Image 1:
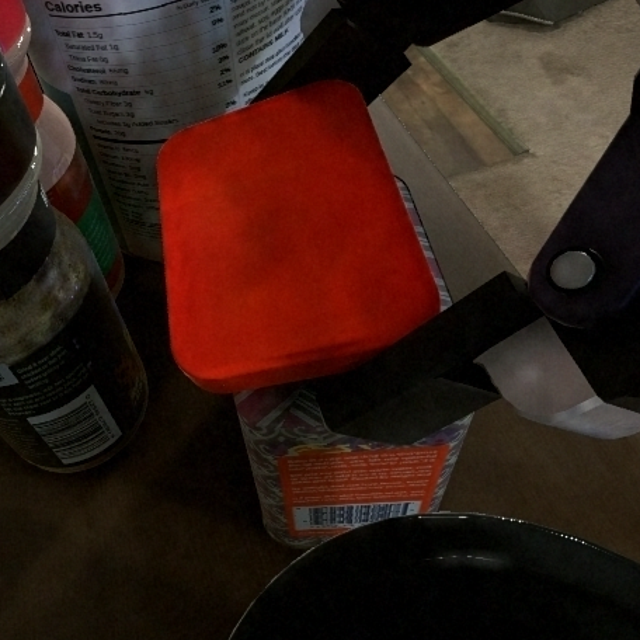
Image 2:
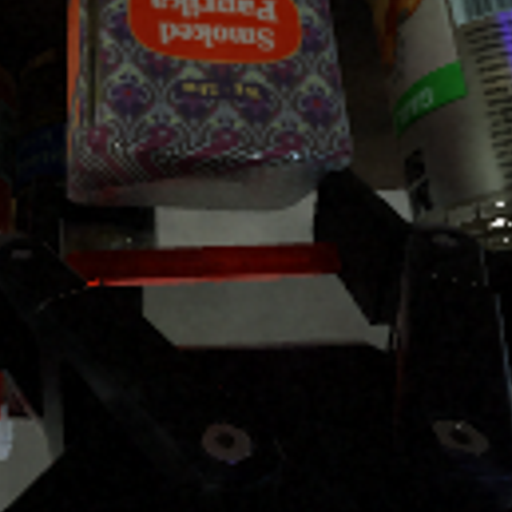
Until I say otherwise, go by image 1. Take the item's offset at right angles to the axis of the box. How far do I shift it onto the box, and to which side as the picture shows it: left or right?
8.9 mm to the right
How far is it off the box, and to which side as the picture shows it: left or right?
8.9 mm to the left
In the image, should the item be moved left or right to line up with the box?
Right
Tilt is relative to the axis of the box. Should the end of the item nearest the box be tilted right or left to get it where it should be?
left
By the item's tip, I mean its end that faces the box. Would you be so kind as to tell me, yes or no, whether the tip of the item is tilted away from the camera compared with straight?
Yes
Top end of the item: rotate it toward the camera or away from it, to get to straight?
Away
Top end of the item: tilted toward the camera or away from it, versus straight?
Toward
